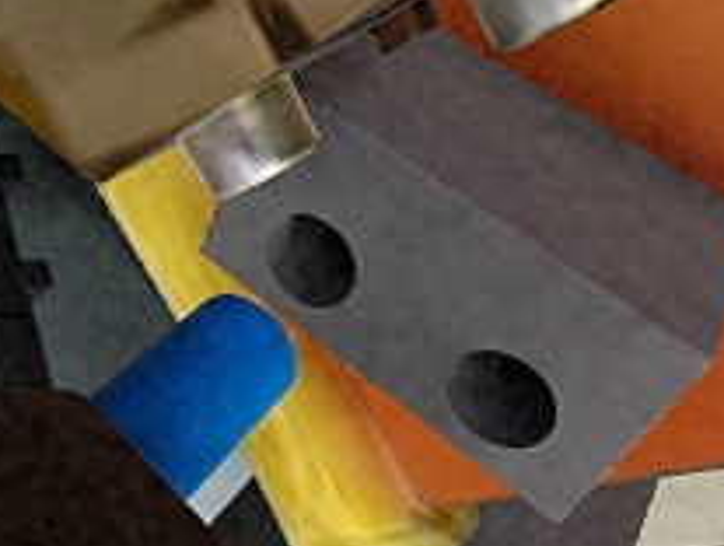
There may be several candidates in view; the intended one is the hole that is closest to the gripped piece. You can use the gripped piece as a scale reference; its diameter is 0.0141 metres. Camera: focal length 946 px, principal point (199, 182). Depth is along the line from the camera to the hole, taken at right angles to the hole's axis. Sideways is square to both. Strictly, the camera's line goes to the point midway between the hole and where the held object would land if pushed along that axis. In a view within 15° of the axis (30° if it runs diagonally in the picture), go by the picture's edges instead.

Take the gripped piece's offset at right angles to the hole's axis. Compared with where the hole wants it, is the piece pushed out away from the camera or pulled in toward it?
Pulled in
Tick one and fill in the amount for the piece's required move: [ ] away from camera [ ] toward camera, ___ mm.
Away from camera, 8.1 mm
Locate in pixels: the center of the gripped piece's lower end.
(247, 344)
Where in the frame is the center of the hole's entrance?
(309, 261)
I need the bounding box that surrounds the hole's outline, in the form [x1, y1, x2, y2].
[265, 213, 355, 307]
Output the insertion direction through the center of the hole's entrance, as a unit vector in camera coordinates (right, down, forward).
[0.57, -0.35, 0.74]
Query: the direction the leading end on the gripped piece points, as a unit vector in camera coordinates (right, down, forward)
[0.56, -0.37, 0.74]
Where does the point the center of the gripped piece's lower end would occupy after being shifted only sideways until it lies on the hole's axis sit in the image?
(196, 357)
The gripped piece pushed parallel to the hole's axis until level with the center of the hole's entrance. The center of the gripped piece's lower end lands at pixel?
(356, 246)
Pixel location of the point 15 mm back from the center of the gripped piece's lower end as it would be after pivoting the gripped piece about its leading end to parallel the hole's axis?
(171, 412)
